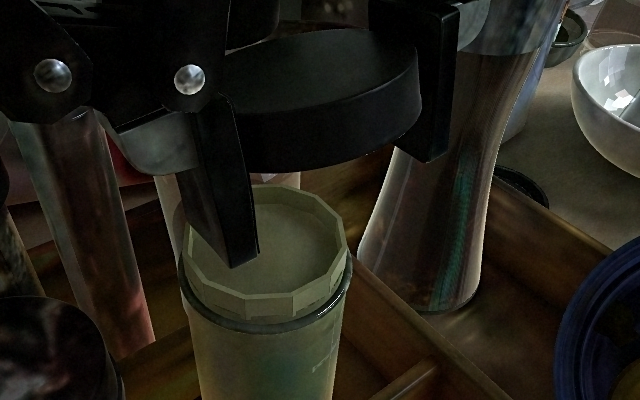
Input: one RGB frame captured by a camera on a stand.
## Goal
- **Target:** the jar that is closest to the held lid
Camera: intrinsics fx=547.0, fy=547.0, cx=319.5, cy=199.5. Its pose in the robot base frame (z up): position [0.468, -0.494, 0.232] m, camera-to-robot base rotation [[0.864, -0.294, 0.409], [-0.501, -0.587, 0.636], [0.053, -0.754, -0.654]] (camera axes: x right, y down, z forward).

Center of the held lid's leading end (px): (308, 116)
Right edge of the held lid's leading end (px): (420, 97)
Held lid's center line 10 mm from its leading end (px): (300, 73)
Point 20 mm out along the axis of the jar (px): (264, 176)
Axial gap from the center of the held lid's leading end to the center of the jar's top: 38 mm
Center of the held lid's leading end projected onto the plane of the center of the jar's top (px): (302, 237)

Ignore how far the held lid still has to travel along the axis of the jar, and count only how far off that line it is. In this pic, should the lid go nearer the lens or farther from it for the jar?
Farther

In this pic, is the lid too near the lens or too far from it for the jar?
Too near

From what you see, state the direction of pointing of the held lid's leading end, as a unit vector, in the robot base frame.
[0.11, -0.24, -0.96]

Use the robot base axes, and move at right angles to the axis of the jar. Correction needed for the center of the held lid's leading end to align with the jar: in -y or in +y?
+y

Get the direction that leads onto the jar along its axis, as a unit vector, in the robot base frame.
[0.00, 0.00, -1.00]

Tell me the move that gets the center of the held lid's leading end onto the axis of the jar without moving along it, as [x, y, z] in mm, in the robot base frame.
[-8.4, 5.3, 0.0]

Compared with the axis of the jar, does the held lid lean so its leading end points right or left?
Right

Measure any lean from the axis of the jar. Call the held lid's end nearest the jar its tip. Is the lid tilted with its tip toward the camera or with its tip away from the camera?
It's tilted 9° with its tip toward the camera.

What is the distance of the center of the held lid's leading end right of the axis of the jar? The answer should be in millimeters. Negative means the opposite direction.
10

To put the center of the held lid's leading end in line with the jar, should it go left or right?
Left
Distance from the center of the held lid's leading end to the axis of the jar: 10 mm
